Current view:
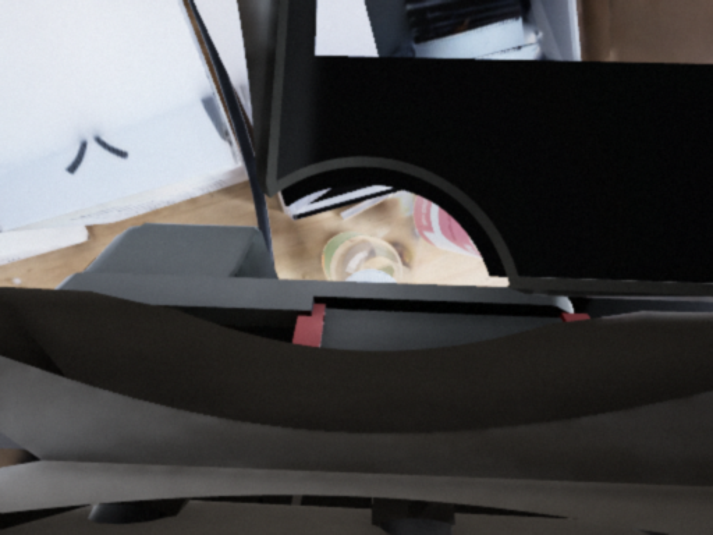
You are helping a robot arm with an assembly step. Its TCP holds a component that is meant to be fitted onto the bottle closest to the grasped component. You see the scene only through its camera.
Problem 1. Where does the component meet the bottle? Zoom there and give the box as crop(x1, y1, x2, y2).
crop(260, 200, 450, 390)
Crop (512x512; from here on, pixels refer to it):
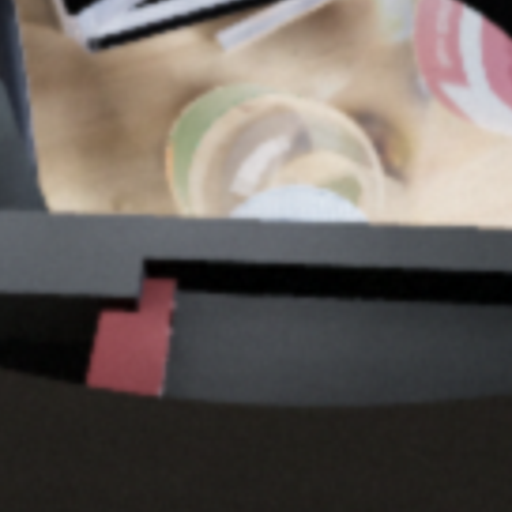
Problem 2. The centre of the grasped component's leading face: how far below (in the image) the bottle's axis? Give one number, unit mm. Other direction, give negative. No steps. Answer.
4.3
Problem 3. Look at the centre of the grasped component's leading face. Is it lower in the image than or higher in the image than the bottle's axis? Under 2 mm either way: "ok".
Lower
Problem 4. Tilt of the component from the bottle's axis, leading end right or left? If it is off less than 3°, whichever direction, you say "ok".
Right
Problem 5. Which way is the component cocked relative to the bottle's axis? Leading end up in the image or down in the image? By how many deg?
Up, 2°
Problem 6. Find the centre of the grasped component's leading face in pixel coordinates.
(296, 271)
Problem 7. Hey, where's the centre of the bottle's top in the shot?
(352, 232)
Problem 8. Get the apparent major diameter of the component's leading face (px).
177 px
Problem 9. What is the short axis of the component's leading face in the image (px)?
168 px
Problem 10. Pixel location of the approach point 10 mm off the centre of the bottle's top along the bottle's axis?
(371, 244)
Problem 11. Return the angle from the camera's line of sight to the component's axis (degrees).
18°
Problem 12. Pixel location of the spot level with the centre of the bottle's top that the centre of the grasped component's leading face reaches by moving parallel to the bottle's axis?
(282, 258)
